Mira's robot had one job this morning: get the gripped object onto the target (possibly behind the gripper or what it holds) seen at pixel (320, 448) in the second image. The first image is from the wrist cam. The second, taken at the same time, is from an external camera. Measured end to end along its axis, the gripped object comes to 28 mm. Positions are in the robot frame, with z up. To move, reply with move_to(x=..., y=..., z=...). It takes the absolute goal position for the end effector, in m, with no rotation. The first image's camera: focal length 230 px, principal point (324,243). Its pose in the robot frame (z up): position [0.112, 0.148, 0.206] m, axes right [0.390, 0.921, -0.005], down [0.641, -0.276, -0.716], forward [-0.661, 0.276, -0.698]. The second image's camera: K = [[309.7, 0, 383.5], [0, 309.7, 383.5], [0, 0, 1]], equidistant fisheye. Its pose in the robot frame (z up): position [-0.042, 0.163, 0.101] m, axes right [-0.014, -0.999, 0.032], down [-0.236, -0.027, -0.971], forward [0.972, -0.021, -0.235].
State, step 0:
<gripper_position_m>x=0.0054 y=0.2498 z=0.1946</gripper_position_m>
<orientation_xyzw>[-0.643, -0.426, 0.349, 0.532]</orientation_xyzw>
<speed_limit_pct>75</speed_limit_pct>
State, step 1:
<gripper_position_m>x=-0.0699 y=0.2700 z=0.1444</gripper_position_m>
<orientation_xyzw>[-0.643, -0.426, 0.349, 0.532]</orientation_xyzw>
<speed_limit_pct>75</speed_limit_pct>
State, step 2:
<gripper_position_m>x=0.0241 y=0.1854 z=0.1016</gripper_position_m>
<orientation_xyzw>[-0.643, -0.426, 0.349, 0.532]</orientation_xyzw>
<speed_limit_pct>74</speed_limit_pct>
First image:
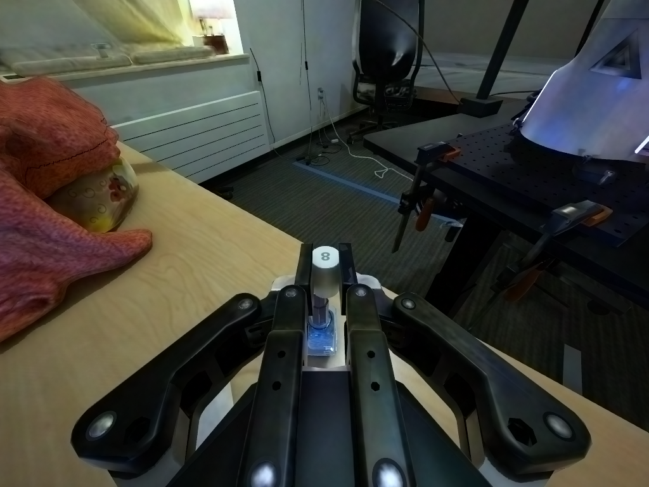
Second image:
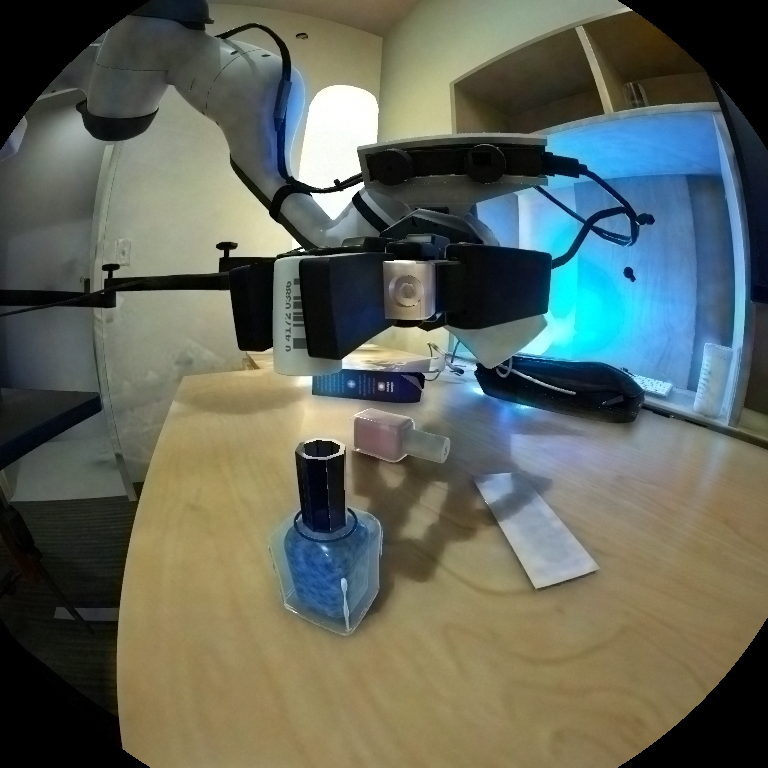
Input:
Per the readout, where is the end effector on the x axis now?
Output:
0.0241

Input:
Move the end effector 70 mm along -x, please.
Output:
move_to(x=-0.0459, y=0.1854, z=0.1016)

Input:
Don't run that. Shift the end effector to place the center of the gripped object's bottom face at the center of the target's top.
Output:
move_to(x=0.0201, y=0.1819, z=0.0815)
